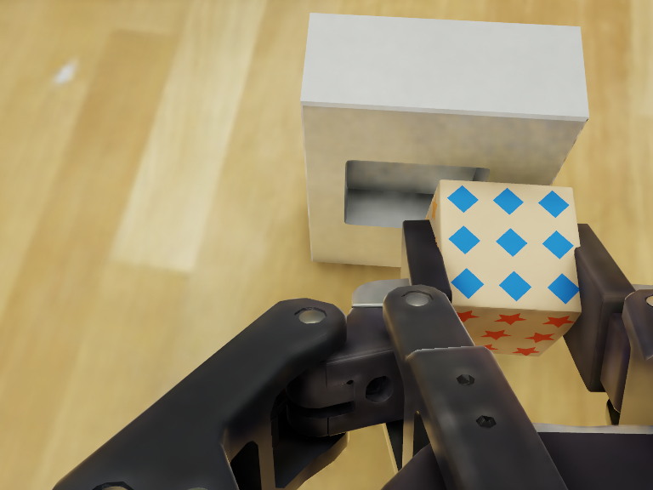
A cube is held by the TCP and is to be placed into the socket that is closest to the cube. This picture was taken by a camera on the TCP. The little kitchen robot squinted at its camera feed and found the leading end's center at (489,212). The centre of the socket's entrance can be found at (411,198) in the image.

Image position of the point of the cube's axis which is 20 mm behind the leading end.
(492,289)

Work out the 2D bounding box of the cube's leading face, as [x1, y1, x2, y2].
[417, 174, 574, 244]

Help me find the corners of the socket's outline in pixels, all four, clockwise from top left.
(345,159), (492,168), (467,232), (343,224)

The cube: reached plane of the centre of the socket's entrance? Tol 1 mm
No

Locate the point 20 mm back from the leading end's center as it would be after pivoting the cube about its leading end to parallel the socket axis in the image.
(491,289)

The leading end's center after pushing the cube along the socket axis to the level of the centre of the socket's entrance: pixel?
(489,189)

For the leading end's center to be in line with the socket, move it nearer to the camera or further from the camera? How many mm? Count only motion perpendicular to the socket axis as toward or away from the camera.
Further, 4.5 mm

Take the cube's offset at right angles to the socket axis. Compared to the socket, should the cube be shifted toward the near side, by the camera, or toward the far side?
Toward the far side, 4.5 mm.

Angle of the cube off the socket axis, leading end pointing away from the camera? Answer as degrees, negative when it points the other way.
1

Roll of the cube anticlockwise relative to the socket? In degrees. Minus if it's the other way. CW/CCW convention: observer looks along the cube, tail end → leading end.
-3

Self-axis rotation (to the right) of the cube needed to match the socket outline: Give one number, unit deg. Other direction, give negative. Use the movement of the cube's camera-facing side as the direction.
-3
